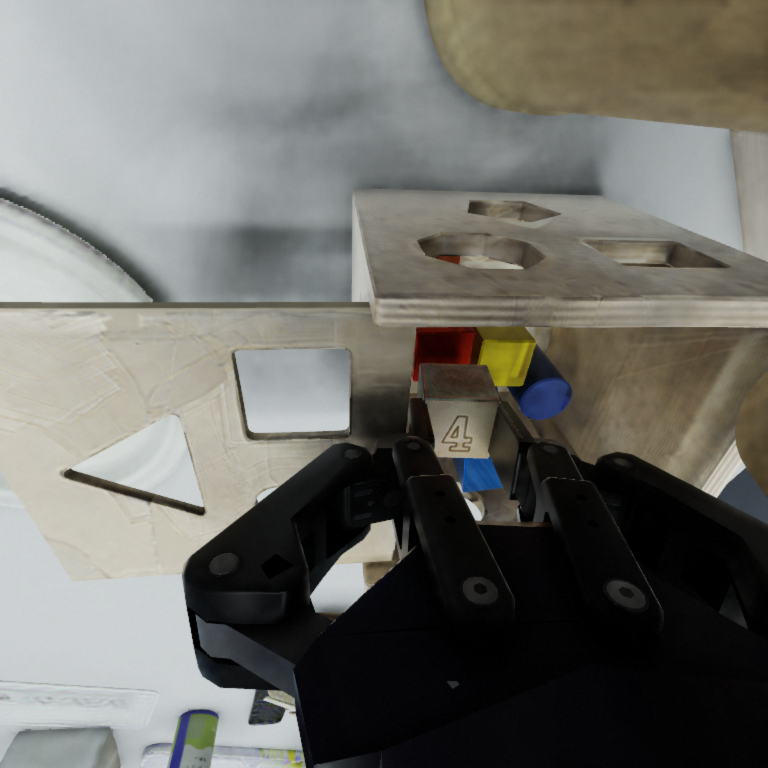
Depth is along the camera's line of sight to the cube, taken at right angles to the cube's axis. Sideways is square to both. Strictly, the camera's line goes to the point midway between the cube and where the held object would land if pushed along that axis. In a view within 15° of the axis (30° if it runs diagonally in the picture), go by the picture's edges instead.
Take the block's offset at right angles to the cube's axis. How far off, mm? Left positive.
3.1 mm

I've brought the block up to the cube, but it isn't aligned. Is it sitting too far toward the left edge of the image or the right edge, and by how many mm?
The left edge, 3.1 mm

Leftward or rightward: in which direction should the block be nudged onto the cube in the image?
Rightward

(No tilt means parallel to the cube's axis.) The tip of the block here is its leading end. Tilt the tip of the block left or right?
Left

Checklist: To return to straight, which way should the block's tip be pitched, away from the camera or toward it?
The tip should be pitched 4.7° toward the camera.
